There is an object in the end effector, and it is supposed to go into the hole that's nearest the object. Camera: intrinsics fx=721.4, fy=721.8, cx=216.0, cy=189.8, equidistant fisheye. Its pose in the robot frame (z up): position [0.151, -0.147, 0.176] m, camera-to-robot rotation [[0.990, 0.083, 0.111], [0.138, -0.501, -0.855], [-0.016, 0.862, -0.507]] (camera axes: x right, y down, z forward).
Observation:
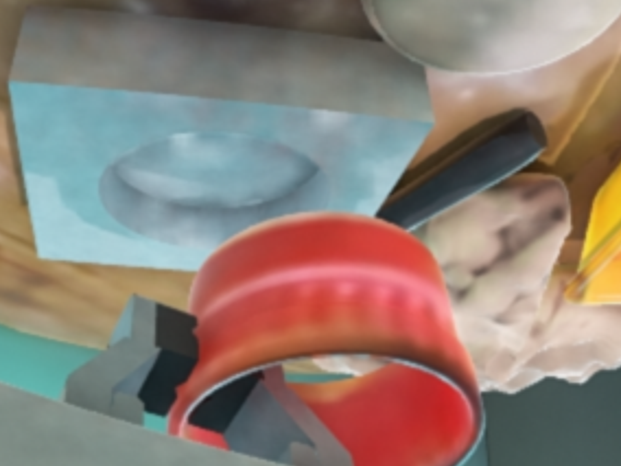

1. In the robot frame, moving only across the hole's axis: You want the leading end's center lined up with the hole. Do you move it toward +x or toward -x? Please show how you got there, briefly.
Move to the right ≈ -28.0 mm, along [0.98, 0.20, 0.00]
Move further from the camera ≈ 15.6 mm, along [0.20, -0.98, 0.00]
x: -28.0 × 0.98 + 15.6 × 0.2 = -24.3 mm
Final answer: -x

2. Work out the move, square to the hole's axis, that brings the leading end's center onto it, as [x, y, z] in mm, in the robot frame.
[-24.4, -20.9, 0.0]

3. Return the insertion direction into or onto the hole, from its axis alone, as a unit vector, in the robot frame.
[0.00, 0.00, -1.00]

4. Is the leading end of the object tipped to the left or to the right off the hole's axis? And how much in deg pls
0°

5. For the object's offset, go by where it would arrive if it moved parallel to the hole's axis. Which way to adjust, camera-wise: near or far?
Far.

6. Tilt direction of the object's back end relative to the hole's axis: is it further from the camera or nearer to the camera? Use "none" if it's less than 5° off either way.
nearer

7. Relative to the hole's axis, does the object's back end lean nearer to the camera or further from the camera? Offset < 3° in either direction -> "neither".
nearer
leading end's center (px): (317, 309)
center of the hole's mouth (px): (214, 198)
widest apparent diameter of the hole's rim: 232 px
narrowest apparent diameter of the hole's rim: 117 px
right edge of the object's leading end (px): (443, 306)
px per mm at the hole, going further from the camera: 1.7
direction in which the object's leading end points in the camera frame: [0.04, -0.62, 0.78]
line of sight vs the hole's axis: 60°
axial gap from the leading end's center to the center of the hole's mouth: 41.9 mm
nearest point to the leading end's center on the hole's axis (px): (211, 331)
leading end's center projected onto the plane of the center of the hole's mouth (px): (310, 169)
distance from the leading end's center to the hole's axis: 32.1 mm
